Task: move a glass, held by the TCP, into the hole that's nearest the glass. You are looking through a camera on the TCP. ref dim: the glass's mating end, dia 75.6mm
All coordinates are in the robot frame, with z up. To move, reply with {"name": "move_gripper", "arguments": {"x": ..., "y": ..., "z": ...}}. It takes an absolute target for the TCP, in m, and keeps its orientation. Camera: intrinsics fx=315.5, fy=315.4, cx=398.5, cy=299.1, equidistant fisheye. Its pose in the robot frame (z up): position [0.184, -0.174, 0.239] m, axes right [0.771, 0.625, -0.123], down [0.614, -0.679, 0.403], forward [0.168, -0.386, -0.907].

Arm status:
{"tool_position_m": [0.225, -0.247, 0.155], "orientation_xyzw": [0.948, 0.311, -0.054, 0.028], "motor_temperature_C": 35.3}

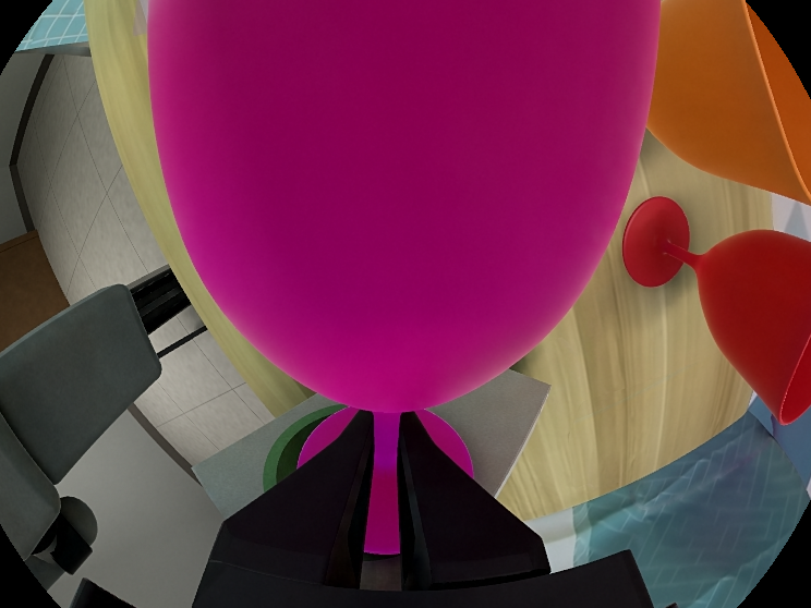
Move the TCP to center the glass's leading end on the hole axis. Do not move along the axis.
{"name": "move_gripper", "arguments": {"x": 0.216, "y": -0.254, "z": 0.150}}

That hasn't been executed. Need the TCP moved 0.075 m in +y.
{"name": "move_gripper", "arguments": {"x": 0.225, "y": -0.172, "z": 0.155}}
